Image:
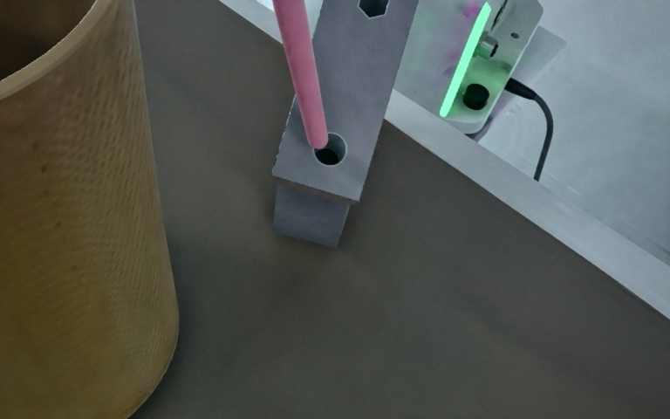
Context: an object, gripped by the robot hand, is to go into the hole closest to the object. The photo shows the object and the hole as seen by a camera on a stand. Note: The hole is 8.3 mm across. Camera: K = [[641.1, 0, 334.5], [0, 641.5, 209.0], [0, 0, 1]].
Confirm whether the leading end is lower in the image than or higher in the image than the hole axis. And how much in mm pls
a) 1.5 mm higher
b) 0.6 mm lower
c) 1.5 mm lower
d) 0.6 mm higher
a
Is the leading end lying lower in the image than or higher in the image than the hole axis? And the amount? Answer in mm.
1.5 mm higher
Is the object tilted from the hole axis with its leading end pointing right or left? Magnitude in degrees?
7° right
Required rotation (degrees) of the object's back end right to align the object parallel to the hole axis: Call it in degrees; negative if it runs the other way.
7
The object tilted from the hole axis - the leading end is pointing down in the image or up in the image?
down
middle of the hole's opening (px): (330, 149)
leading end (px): (318, 142)
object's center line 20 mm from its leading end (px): (309, 101)
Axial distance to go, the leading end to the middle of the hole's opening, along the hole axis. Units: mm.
Hard to tell from nearly end-on: probably 0 to 12 mm. A look from the side would help.
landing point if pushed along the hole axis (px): (318, 143)
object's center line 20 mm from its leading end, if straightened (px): (320, 131)
